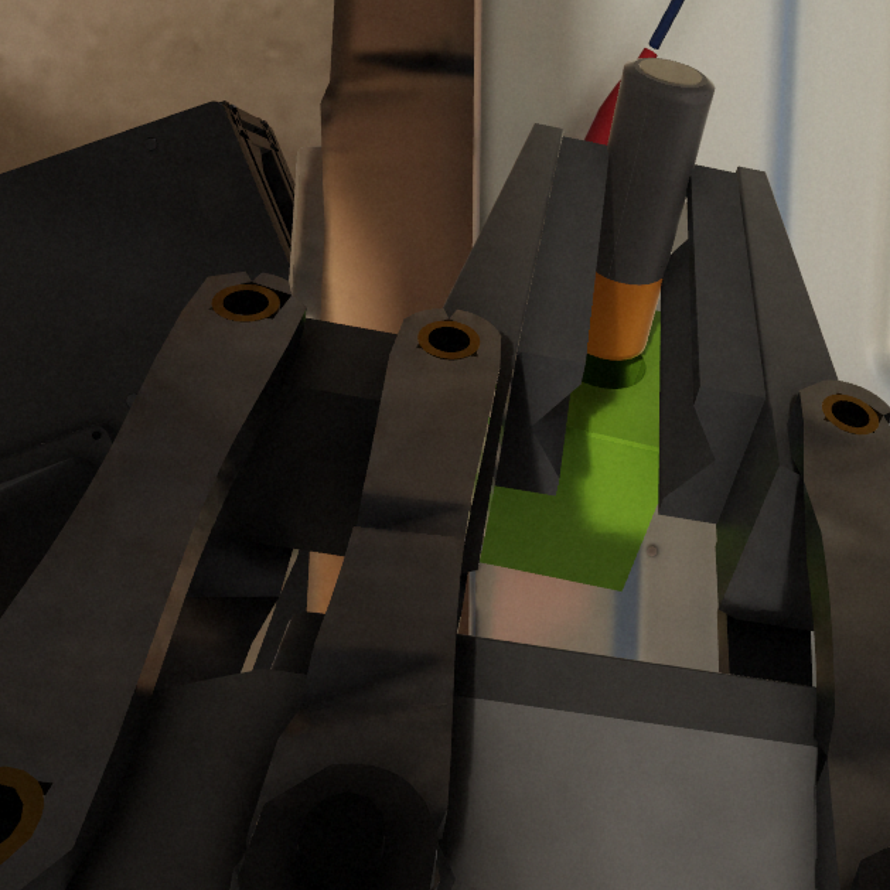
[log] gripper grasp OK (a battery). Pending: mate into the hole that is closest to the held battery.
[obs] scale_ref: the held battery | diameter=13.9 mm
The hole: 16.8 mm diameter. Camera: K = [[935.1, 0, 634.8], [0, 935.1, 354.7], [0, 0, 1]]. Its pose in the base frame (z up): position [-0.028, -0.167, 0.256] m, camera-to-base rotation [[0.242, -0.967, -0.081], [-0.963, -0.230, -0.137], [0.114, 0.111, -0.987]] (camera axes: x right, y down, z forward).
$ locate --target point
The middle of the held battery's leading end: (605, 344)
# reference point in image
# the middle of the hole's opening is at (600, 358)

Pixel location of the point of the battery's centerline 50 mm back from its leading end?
(670, 74)
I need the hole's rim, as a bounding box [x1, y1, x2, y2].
[553, 329, 646, 389]
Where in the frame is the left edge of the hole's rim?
(555, 343)
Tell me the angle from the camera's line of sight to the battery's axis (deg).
55°
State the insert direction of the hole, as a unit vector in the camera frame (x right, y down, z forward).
[-0.27, 0.78, 0.57]
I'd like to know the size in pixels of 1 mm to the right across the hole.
5.6
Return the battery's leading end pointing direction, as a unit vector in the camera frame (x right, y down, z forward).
[-0.21, 0.79, 0.57]
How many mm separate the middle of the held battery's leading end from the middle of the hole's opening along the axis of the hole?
2 mm
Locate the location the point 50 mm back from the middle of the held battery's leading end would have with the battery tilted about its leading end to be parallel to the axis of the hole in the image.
(689, 79)
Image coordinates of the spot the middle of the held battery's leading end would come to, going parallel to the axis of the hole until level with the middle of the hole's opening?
(603, 351)
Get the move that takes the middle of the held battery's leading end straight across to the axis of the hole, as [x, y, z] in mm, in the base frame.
[-1.1, 0.4, 1.8]
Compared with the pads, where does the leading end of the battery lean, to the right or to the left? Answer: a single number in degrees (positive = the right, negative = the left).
0
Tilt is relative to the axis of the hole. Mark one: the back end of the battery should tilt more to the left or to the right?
right
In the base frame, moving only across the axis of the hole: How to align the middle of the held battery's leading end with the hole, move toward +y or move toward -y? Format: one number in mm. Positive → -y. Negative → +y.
0
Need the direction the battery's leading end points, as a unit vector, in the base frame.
[-0.86, -0.06, -0.50]
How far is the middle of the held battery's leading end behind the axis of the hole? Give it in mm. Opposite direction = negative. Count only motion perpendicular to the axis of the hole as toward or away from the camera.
2
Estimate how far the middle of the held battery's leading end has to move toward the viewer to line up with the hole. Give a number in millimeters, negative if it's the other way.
2
